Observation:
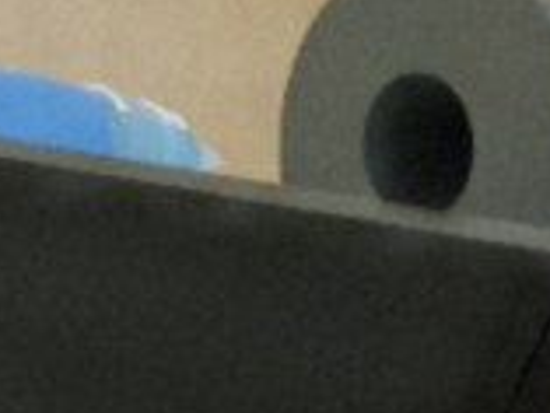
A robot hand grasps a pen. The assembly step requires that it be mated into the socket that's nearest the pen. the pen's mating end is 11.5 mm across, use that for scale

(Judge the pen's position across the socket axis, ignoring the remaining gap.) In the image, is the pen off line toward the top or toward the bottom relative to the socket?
Toward the bottom

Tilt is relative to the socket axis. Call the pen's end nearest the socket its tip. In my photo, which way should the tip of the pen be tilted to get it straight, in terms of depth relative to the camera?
Toward the camera

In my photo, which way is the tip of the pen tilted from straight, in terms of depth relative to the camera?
Away from the camera

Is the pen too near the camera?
No
